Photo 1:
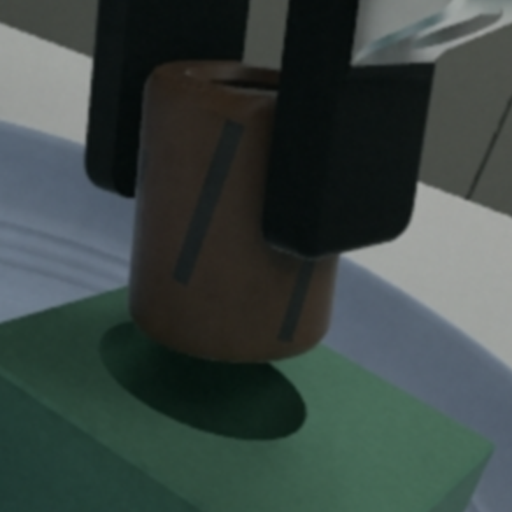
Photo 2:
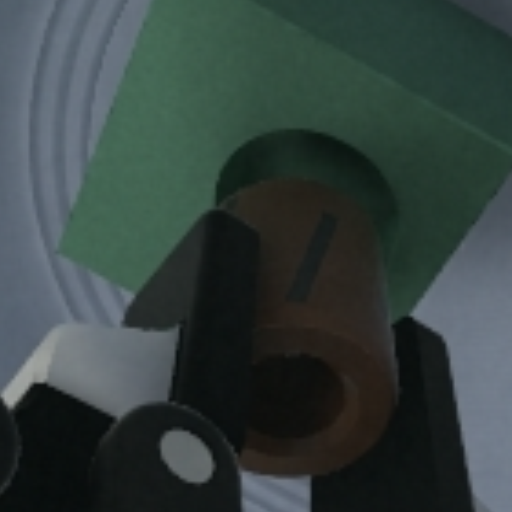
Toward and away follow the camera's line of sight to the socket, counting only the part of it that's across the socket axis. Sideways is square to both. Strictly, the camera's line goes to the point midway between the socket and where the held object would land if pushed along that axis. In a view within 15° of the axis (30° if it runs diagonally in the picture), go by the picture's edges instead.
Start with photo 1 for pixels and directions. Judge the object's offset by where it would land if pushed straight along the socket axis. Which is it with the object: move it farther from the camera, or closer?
Move it closer to the camera, 1.5 mm.
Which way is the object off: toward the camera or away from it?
Away from the camera, 1.5 mm.
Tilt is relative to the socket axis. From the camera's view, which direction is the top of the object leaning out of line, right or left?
Left
